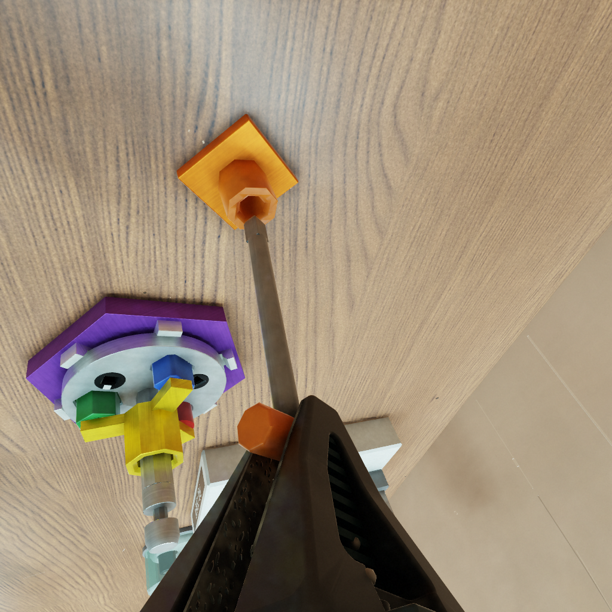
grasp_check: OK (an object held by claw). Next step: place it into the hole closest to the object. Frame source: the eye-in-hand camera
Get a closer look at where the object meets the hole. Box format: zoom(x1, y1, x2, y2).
zoom(210, 170, 310, 270)
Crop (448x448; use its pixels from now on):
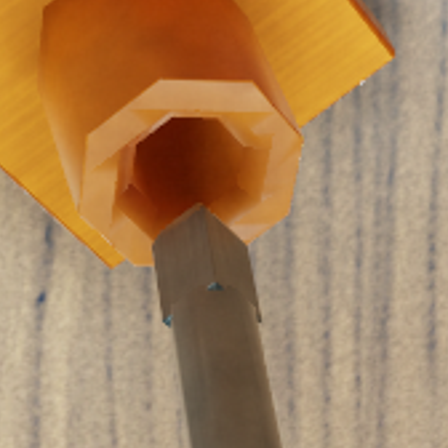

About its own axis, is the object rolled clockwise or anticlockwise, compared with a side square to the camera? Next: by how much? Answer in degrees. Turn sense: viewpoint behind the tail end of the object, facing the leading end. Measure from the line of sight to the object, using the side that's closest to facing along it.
34° anticlockwise

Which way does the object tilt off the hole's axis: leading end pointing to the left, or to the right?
Right

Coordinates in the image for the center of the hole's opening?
(191, 177)

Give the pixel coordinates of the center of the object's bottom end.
(196, 230)

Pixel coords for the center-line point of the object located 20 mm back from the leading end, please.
(216, 346)

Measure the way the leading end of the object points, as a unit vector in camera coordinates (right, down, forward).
[-0.19, -0.75, 0.63]

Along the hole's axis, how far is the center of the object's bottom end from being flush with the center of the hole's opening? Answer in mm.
9.5 mm

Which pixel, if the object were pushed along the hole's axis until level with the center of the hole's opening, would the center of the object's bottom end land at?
(178, 182)

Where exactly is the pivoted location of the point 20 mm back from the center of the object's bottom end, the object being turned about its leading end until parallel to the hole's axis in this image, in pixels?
(239, 340)
